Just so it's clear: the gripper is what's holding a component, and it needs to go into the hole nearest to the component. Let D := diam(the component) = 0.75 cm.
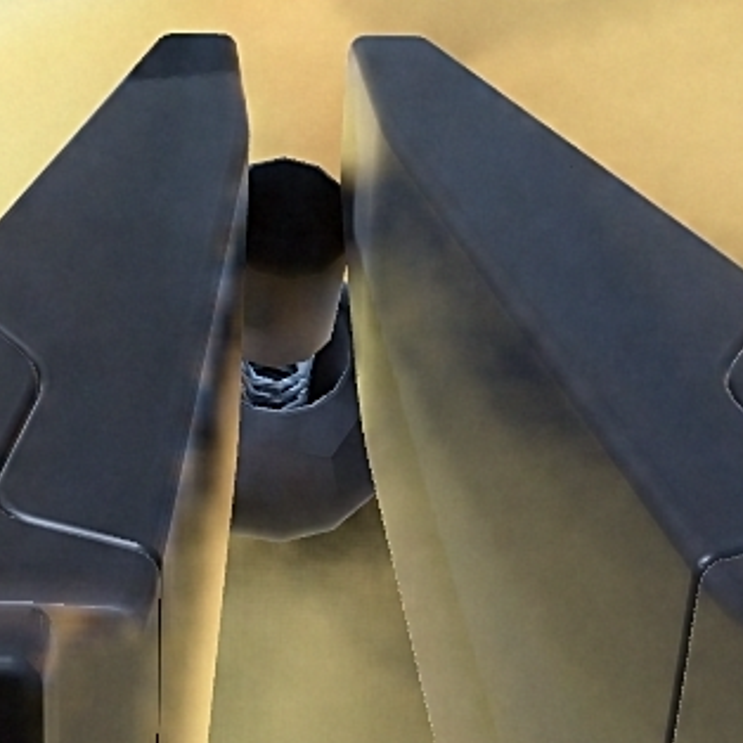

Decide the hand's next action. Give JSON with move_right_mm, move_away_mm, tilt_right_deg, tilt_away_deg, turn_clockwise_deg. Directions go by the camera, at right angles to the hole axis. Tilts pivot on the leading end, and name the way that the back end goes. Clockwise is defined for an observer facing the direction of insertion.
{"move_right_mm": 0.4, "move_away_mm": 0.4, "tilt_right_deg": -2, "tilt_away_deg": 4, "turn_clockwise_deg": 0}

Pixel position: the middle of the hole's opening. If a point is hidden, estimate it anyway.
(277, 341)

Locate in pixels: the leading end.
(272, 311)

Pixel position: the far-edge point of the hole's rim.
(282, 277)

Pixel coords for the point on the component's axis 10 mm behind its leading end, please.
(283, 235)

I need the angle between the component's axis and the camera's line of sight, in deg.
26

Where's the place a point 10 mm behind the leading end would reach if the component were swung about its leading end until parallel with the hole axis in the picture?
(279, 224)

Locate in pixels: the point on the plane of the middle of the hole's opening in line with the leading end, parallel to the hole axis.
(270, 345)

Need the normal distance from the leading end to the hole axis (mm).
0.6
